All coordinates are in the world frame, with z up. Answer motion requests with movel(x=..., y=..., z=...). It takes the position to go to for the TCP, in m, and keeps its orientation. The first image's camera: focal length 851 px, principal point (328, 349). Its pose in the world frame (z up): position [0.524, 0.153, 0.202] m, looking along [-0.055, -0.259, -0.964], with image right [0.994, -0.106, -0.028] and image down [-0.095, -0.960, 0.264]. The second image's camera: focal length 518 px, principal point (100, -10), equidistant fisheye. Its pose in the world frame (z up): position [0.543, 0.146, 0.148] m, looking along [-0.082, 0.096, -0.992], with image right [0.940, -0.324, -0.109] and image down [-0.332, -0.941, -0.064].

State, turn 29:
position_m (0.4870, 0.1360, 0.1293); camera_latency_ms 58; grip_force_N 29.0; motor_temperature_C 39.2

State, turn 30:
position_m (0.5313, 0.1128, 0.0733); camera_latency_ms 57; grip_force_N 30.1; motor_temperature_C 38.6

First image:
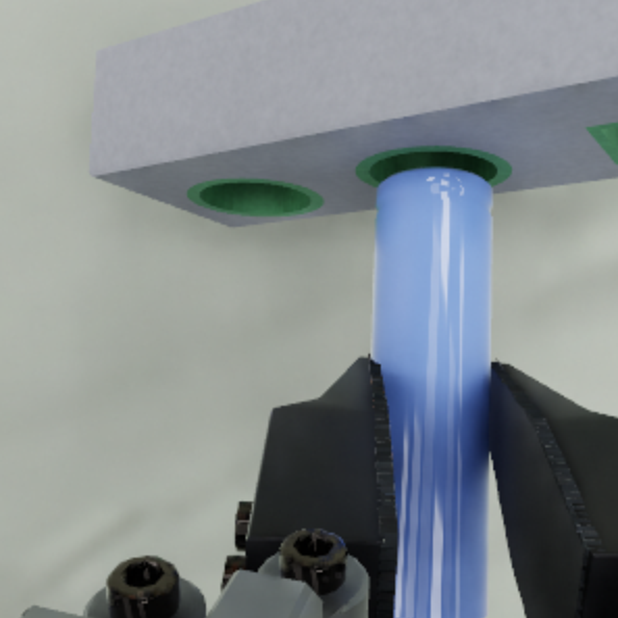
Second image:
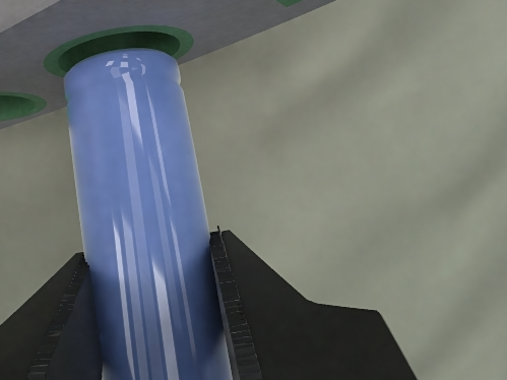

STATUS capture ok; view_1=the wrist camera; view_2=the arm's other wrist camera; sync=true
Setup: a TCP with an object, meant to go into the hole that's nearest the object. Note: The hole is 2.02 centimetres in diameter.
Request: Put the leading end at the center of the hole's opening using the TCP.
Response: movel(x=0.5315, y=0.1146, z=0.0700)

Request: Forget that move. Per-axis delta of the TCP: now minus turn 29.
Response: (0.0443, -0.0232, -0.0560)

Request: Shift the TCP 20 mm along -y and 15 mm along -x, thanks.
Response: movel(x=0.5163, y=0.0928, z=0.0733)
